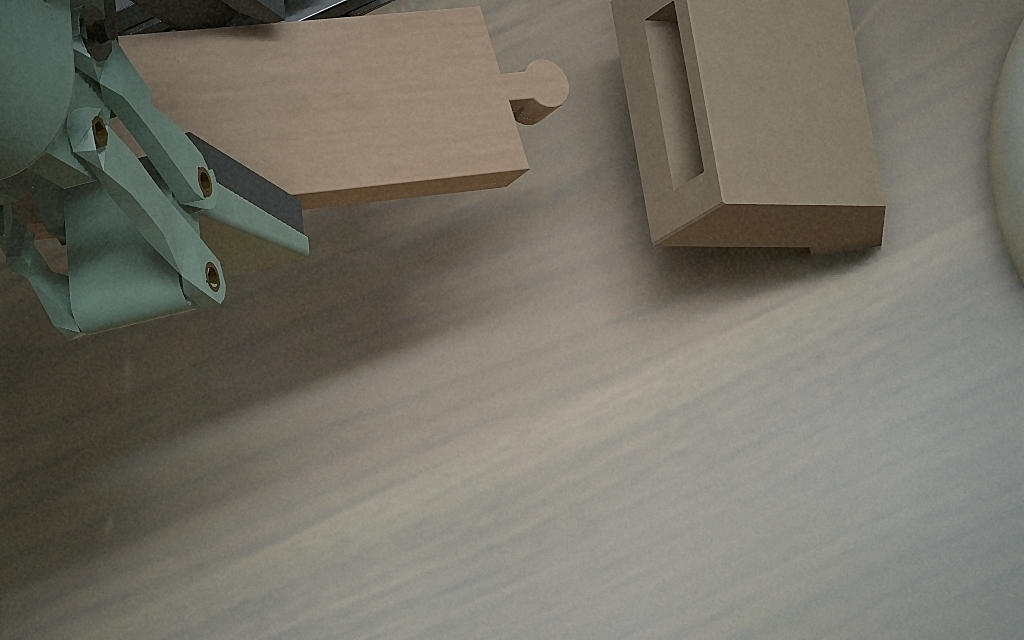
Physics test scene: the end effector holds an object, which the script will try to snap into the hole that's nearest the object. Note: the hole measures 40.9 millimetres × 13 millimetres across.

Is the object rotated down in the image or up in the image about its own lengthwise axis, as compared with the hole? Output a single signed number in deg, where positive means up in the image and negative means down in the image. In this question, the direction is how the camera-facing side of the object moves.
3

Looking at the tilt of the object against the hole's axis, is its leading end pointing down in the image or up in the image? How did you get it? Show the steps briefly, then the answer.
Leading end at (556, 90)
50 mm back along its center line: (366, 108)
If it were straight, that would be at (359, 84)
The difference has a component of 24.3 px down in the image
At about 4.66 px/mm, that's 24.3 / 4.66 = 5.2 mm
Its rear end leans asin(5.2 / 50) = 6° that way, so its leading end points up in the image
Final answer: Up

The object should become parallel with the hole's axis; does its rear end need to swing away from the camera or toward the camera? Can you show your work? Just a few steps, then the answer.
Leading end at (556, 90)
50 mm back along its center line: (366, 108)
If it were straight, that would be at (359, 84)
The difference has a component of 6.4 px toward the camera
At about 2.28 px/mm, that's 6.4 / 2.28 = 2.8 mm
Its rear end leans asin(2.8 / 50) = 3° that way, so its leading end points away from the camera
Final answer: Away
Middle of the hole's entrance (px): (673, 95)
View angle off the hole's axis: 56°
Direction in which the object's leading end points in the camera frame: [0.82, -0.11, 0.56]
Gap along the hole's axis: 31.3 mm
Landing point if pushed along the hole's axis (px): (674, 93)
